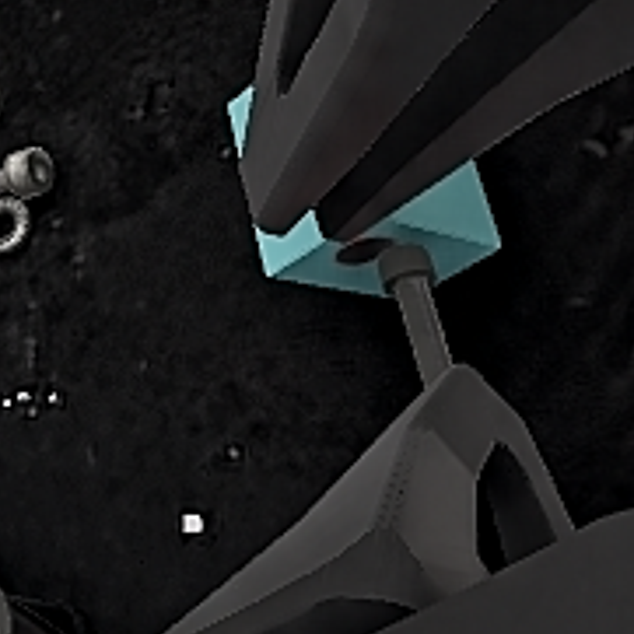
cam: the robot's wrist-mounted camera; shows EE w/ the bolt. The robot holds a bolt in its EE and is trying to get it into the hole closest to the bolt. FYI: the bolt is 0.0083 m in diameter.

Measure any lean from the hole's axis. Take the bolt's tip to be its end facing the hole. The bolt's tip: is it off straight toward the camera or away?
Away, by 8°.
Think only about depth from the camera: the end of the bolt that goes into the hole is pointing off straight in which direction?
Away from the camera
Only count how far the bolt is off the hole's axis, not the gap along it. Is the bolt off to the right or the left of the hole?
It's off to the right.
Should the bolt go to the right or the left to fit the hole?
It should go to the left.
